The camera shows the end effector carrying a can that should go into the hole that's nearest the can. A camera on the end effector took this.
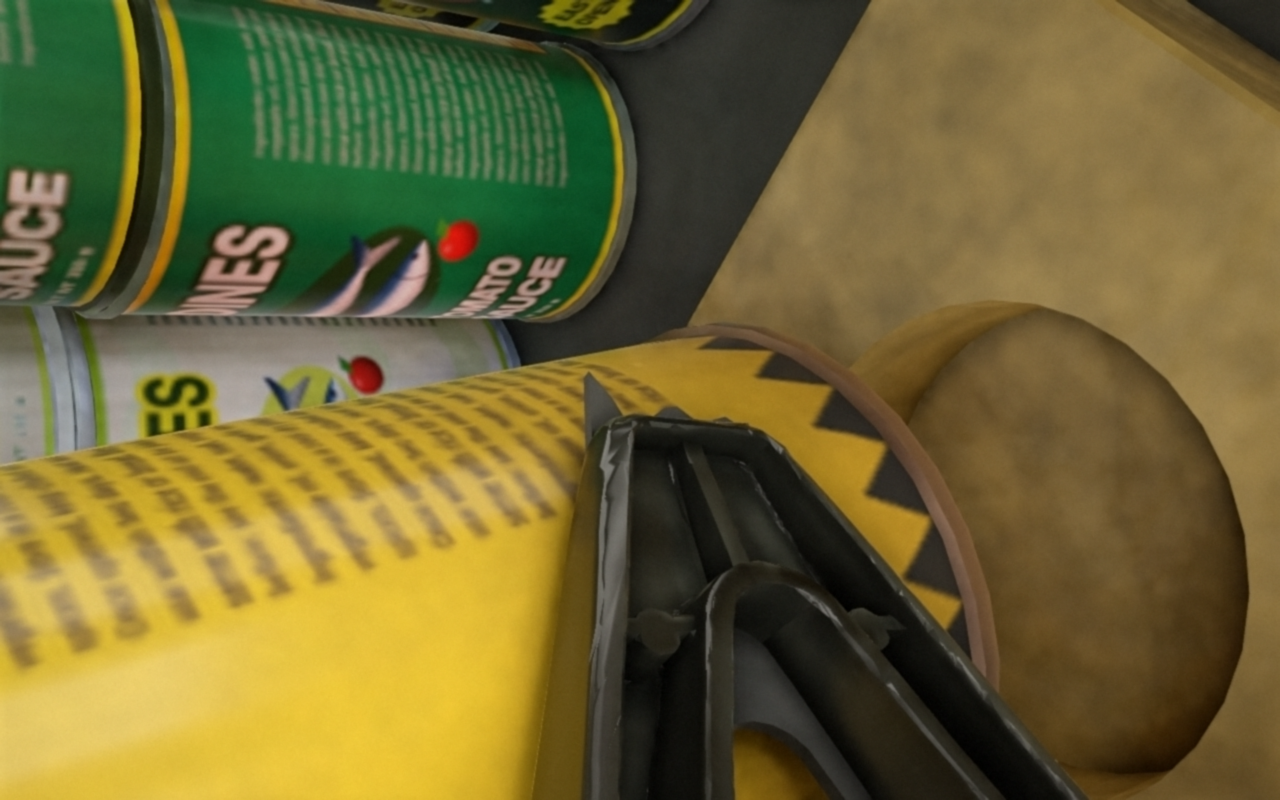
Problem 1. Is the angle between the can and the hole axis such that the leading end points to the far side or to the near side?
Near side
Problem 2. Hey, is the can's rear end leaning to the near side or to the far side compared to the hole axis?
Far side
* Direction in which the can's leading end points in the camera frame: [0.74, -0.17, 0.65]
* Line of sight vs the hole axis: 34°
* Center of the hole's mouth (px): [987, 556]
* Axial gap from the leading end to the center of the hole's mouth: 31 mm
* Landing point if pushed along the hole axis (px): [942, 565]
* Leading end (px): [754, 604]
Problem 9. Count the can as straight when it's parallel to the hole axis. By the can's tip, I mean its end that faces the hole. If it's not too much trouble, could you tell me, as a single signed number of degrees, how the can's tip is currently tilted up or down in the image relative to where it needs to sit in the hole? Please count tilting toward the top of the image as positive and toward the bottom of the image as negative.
+7°
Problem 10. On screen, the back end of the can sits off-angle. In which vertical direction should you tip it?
Up
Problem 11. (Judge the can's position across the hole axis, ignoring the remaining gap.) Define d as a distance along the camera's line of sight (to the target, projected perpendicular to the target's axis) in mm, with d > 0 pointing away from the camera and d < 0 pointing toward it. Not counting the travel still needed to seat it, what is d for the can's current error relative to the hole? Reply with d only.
6
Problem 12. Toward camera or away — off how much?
6 mm away from the camera.
